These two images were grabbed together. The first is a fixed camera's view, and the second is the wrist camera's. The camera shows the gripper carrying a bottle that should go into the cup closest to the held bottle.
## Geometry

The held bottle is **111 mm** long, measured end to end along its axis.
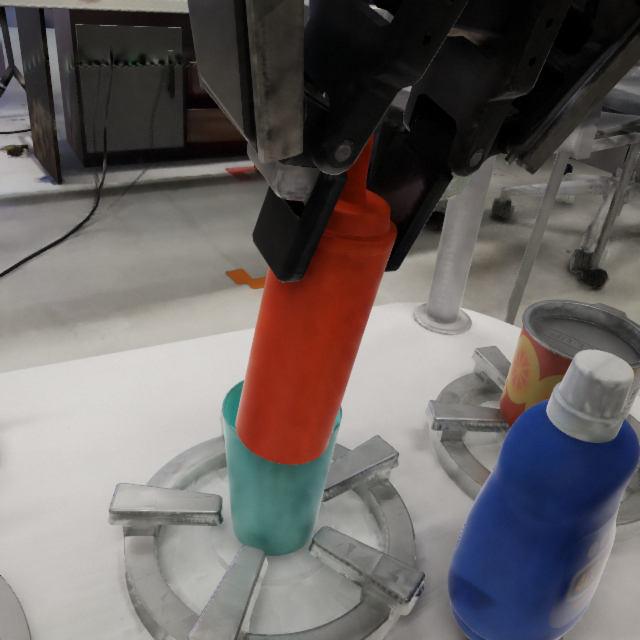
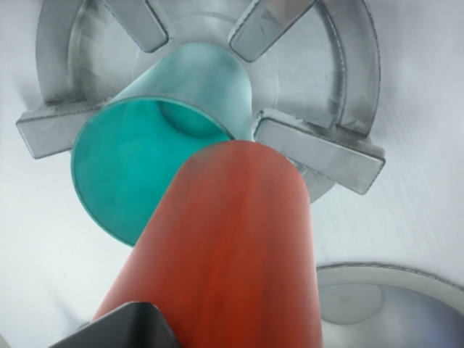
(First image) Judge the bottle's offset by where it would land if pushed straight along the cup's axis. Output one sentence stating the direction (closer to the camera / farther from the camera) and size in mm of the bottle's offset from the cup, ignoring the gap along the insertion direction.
The bottle is 21.2 mm closer to the camera.
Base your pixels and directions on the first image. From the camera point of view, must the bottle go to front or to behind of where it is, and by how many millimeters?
To behind, 21.2 mm
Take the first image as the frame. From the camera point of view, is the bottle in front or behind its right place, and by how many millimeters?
In front, 21.2 mm
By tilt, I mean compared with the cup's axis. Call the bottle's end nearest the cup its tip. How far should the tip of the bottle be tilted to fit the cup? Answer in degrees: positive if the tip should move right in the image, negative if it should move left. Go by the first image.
+8°
